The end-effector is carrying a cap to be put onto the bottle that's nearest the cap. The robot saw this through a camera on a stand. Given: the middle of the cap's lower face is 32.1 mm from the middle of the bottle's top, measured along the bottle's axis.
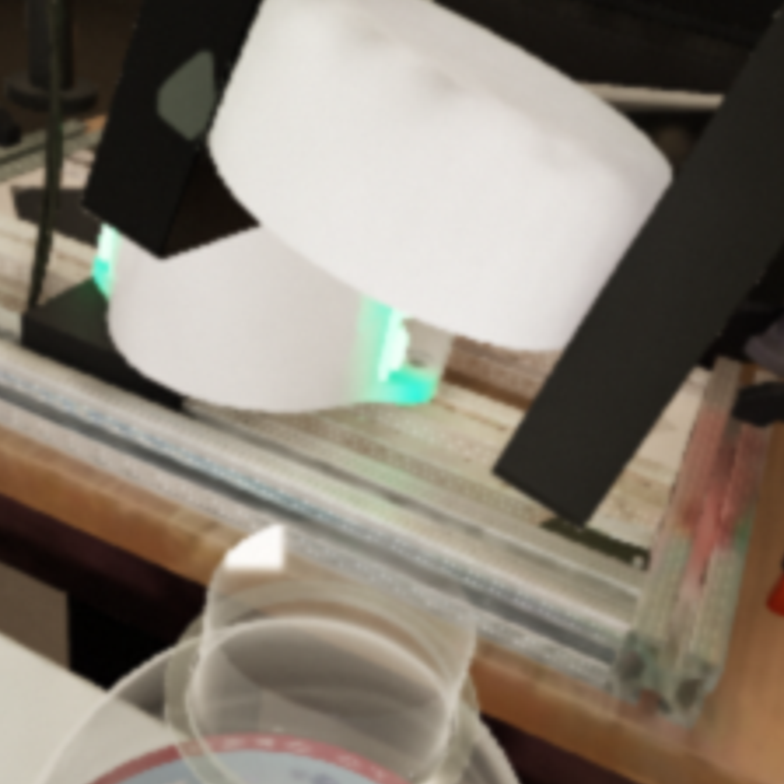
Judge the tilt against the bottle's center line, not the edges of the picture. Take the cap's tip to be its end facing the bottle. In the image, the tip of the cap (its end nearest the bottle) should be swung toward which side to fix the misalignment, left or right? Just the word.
right

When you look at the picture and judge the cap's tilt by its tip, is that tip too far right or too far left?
The tip is too far left.

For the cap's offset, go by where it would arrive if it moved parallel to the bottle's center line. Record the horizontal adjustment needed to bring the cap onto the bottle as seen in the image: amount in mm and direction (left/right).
1.4 mm right

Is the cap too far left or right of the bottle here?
left

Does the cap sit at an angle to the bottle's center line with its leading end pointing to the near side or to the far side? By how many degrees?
4° to the near side

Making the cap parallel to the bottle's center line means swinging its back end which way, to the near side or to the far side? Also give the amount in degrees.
4° to the near side

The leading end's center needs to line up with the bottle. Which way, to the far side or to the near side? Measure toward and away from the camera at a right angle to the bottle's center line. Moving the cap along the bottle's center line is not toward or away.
Near side

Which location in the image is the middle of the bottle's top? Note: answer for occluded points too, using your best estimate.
[344, 607]

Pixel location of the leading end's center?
[408, 228]

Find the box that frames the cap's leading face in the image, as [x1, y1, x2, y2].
[207, 120, 592, 354]

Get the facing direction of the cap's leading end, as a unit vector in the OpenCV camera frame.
[-0.43, 0.76, 0.49]

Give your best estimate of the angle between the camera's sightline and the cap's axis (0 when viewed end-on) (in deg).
72

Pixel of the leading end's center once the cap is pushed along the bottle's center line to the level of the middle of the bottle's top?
[334, 576]

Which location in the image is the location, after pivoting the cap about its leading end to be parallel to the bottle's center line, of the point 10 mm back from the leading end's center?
[441, 77]

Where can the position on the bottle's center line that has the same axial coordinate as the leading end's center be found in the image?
[424, 253]
